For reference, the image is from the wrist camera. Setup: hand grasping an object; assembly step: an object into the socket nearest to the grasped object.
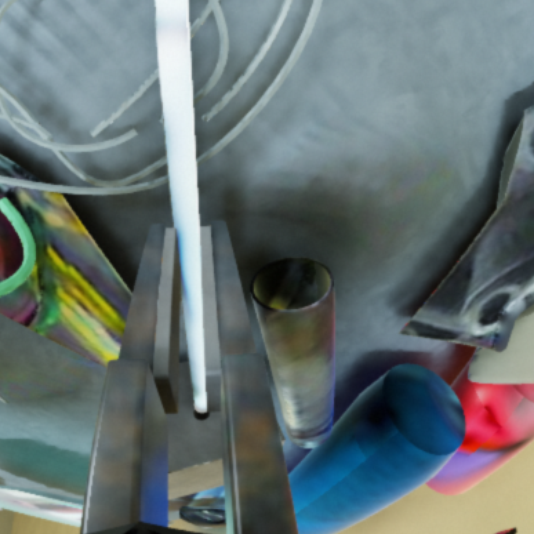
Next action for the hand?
Move the object 0.5 mm left and 3.2 mm closer to the camera. Then slide it straight in.
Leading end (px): (202, 407)
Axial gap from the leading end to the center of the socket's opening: 0.3 mm
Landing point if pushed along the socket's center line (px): (202, 407)
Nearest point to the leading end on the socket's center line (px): (201, 412)
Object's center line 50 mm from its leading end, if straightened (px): (199, 343)
